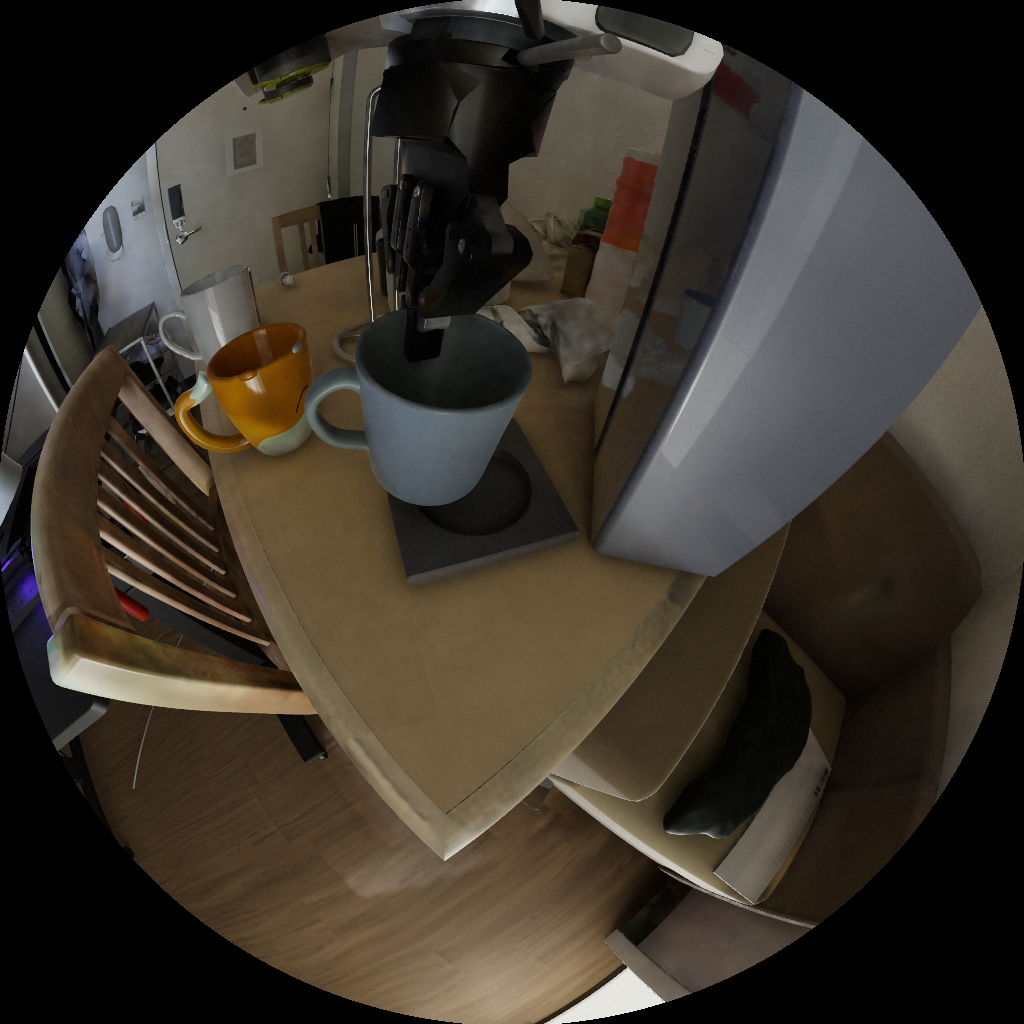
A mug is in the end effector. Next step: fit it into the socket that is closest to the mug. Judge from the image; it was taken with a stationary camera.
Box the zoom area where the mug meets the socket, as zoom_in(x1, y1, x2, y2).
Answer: zoom_in(270, 230, 590, 550)
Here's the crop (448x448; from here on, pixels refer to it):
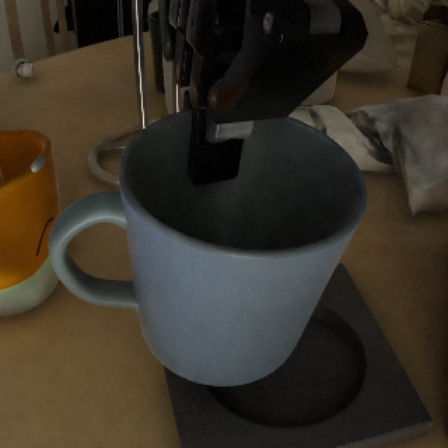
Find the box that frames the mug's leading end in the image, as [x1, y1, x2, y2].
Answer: [140, 257, 298, 386]
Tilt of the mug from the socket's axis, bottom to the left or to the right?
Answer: left
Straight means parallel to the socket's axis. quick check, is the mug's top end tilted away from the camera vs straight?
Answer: no
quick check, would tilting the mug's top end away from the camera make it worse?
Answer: no
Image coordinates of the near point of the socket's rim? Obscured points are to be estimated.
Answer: [287, 428]
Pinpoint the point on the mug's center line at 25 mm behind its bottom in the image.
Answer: [225, 282]
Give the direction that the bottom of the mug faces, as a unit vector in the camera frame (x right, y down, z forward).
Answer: [-0.28, 0.47, 0.84]
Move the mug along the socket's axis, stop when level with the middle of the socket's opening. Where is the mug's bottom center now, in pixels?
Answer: [222, 344]
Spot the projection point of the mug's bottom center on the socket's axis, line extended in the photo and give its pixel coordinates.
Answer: [286, 327]
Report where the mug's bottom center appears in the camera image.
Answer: [220, 316]
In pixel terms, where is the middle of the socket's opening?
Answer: [283, 355]
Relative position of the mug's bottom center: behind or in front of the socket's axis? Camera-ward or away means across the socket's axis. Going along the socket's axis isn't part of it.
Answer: behind
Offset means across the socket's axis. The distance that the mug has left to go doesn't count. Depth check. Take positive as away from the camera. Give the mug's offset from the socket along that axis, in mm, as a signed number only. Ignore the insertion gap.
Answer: +7.7
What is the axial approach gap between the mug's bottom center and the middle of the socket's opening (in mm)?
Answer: 20.5 mm
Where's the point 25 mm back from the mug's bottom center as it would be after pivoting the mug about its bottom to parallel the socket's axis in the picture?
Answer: [218, 277]
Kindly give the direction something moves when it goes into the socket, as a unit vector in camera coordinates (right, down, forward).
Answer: [-0.14, 0.57, 0.81]
